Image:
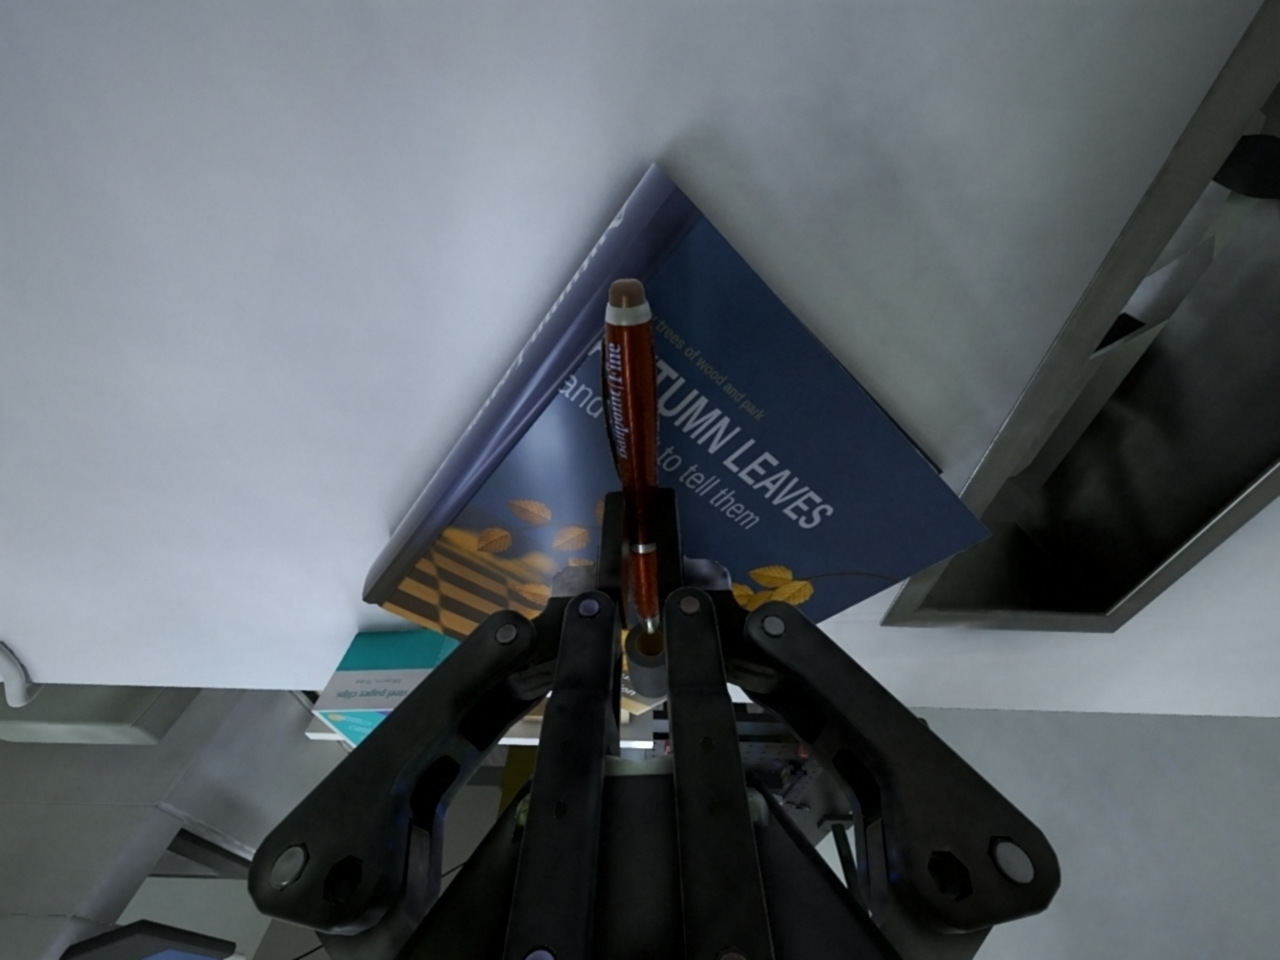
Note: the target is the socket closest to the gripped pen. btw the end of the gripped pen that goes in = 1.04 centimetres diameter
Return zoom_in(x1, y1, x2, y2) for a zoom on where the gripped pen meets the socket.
zoom_in(600, 570, 710, 680)
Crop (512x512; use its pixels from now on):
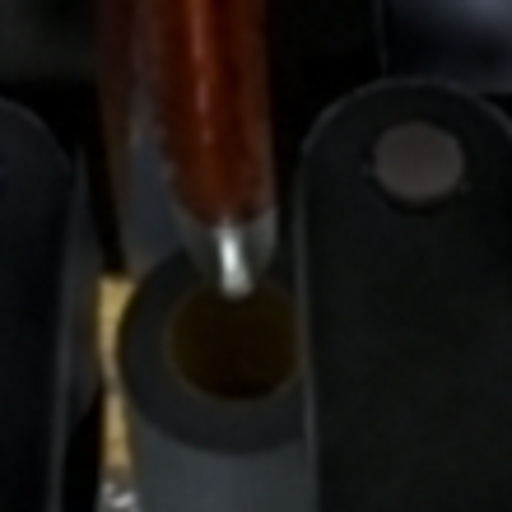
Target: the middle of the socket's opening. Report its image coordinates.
(236, 339)
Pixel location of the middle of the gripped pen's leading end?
(233, 279)
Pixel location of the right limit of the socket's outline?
(304, 334)
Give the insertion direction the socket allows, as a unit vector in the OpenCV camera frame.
[0.06, 0.79, 0.61]
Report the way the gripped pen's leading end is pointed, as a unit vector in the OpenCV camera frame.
[0.06, 0.79, 0.61]
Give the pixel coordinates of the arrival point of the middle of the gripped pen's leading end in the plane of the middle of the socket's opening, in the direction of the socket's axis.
(234, 298)
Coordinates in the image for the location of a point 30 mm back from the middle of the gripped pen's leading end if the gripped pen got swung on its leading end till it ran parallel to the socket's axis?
(216, 62)
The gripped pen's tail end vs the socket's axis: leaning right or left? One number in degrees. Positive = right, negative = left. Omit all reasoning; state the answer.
0
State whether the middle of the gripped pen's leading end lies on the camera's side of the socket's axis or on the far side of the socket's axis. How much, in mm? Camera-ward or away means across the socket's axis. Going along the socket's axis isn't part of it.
far side, 4.1 mm
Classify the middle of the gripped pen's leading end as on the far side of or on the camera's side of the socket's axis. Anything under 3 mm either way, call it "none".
far side
